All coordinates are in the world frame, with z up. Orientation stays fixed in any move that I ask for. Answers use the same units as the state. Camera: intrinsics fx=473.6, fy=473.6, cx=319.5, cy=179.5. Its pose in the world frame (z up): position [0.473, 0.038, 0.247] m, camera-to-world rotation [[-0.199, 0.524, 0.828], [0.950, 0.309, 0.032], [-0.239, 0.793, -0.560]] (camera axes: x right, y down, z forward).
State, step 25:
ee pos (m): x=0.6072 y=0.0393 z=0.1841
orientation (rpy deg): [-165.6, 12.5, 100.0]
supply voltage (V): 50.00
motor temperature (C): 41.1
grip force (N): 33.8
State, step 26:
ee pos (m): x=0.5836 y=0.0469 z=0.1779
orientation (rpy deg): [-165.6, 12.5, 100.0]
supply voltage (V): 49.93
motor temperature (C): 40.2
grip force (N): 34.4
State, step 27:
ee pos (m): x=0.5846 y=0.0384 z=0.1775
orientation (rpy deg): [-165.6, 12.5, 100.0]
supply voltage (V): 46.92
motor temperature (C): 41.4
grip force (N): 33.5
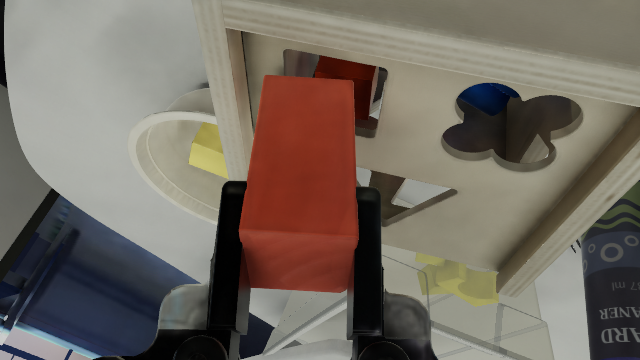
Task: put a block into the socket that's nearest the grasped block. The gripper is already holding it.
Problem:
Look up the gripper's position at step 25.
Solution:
x=0.6072 y=0.0393 z=0.1841

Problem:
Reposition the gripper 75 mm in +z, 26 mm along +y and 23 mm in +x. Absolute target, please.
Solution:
x=0.6076 y=0.0644 z=0.2525
